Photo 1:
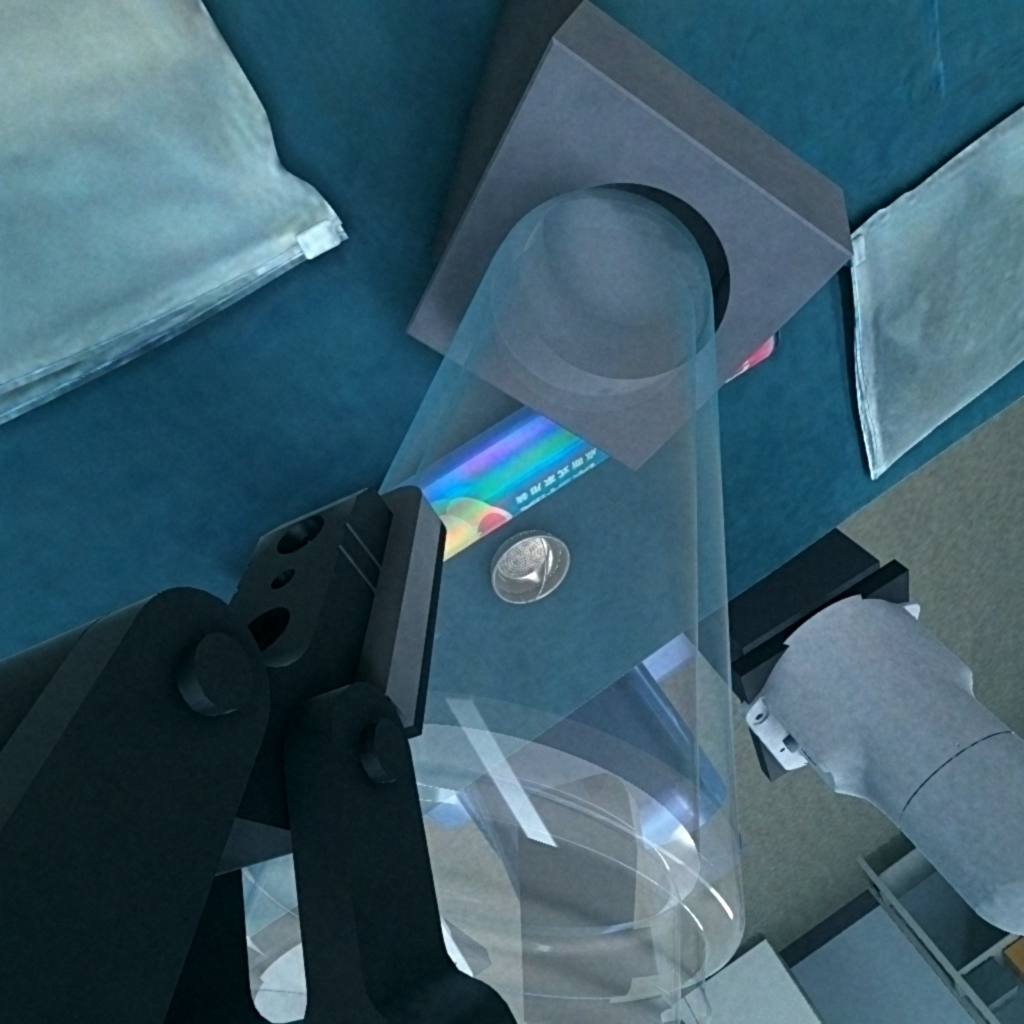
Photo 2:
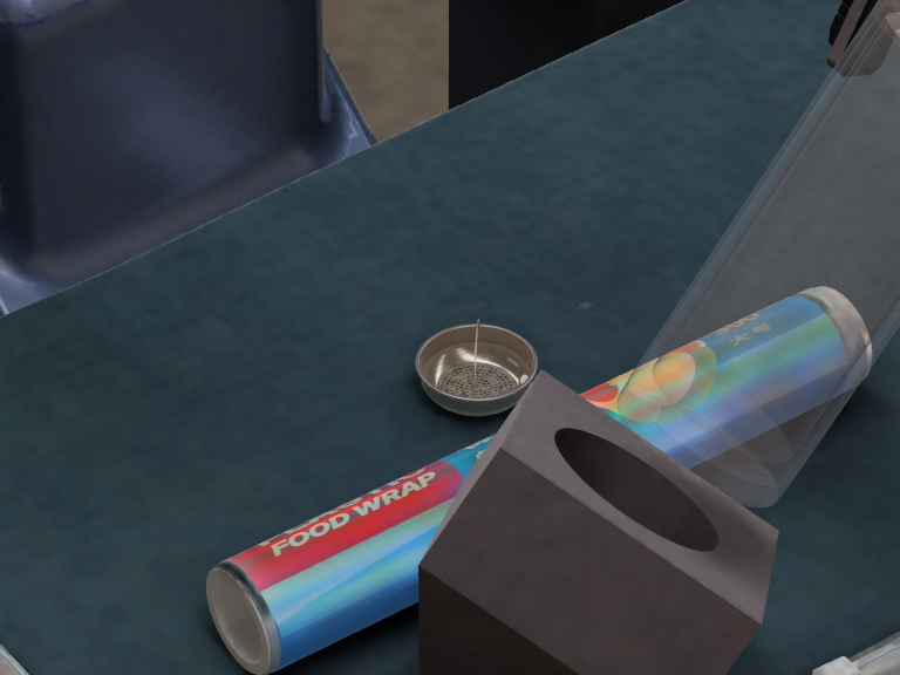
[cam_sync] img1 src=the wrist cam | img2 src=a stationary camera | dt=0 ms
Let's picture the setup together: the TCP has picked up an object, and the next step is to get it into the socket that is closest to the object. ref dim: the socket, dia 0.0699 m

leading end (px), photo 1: (597, 301)
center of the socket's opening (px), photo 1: (620, 290)
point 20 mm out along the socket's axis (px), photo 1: (611, 321)
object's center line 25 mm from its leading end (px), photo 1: (588, 342)
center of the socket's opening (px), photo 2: (637, 489)
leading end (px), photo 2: (696, 449)
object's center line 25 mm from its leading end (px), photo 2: (735, 392)
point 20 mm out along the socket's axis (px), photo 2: (669, 444)
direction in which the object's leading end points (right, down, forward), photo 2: [-0.50, 0.79, 0.34]
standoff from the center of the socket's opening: 25.9 mm
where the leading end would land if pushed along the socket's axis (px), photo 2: (655, 507)
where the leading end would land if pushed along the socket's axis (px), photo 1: (610, 262)

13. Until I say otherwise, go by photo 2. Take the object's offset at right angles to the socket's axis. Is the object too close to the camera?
Yes.

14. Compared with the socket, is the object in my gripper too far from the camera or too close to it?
It's too close to the camera.

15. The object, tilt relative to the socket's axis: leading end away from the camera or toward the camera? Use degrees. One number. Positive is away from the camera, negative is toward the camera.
4.5

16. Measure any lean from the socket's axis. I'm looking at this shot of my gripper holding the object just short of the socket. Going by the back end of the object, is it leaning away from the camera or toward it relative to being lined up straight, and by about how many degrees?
Toward the camera, 4.5°

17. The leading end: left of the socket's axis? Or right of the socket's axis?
right

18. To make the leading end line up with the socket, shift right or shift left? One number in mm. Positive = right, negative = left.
-8.9
